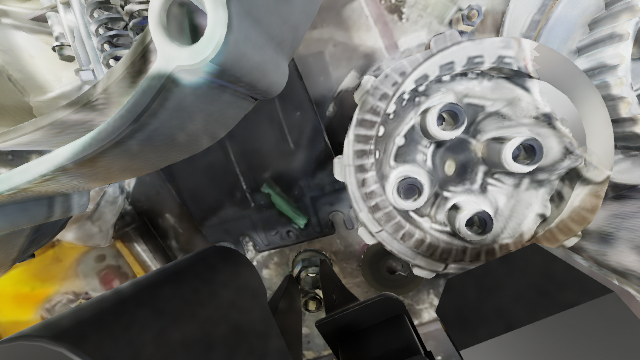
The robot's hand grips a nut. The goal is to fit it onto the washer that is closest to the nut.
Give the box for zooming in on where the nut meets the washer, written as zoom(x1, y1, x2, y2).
zoom(270, 210, 370, 310)
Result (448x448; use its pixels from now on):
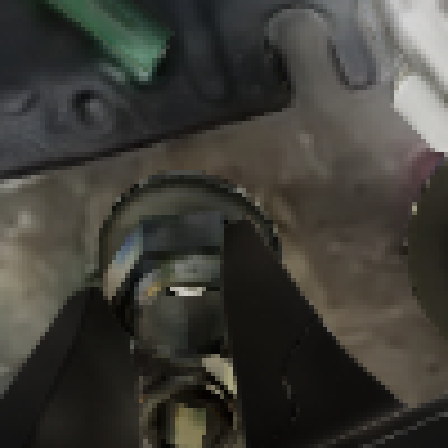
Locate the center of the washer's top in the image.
[188, 264]
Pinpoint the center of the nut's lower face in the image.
[183, 265]
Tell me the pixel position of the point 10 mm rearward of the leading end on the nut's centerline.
[188, 320]
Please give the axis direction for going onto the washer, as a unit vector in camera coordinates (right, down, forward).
[0.13, -0.18, 0.98]
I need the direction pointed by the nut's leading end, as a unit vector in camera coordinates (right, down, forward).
[-0.10, -0.42, 0.90]
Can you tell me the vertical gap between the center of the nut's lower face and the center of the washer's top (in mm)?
6 mm
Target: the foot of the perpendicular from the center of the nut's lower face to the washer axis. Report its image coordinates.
[181, 287]
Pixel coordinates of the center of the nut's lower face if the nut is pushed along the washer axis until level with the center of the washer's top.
[190, 243]
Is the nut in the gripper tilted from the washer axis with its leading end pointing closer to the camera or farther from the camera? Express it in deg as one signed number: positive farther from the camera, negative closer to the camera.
-11
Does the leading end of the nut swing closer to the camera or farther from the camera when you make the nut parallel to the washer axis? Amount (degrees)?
Farther, 11°
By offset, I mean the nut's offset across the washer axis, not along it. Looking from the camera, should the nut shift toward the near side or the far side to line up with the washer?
Far side
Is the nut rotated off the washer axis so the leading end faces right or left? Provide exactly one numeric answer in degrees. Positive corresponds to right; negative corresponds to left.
-16
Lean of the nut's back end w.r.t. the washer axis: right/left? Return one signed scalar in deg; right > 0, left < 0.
16
